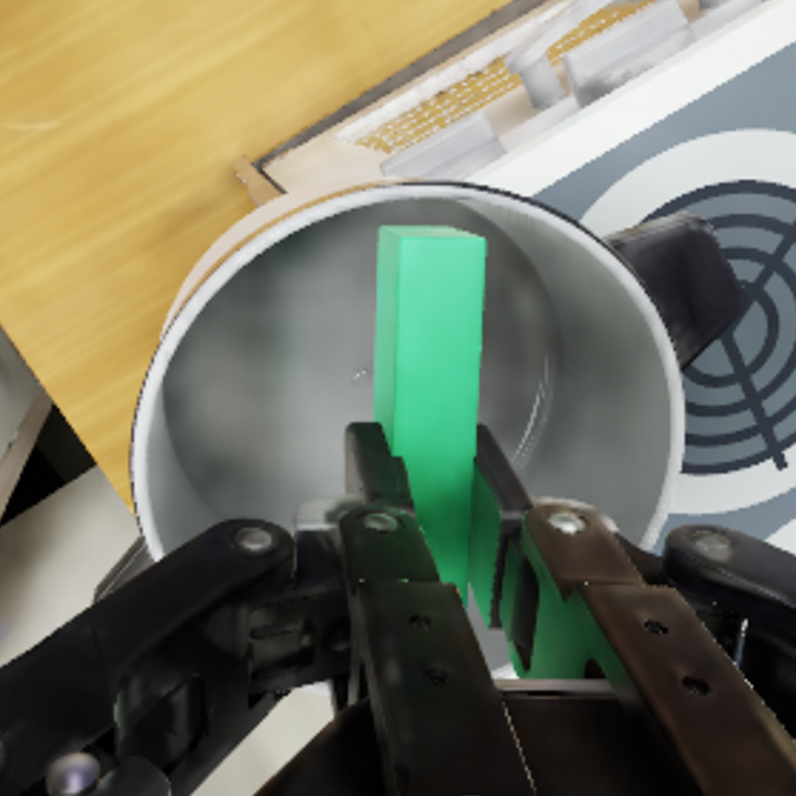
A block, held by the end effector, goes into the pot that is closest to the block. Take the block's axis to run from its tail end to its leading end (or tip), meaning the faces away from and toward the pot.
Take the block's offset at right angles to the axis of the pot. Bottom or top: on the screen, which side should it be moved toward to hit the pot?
bottom
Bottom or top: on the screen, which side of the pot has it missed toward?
top
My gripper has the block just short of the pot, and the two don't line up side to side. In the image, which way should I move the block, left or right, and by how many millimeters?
Right, 4.7 mm
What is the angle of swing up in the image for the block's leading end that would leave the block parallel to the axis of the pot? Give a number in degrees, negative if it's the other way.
+5
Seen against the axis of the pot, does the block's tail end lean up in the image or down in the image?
Up
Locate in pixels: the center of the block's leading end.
(406, 442)
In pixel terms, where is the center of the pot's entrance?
(415, 464)
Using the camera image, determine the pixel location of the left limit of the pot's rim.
(144, 473)
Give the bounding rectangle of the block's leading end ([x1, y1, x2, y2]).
[365, 226, 451, 641]
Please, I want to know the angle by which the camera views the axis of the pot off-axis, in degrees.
29 deg
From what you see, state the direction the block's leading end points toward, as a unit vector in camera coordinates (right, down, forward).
[0.01, -0.16, 0.99]
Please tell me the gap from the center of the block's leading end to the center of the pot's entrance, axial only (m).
0.0086 m
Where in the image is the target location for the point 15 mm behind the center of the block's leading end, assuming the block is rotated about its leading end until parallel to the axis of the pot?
(426, 472)
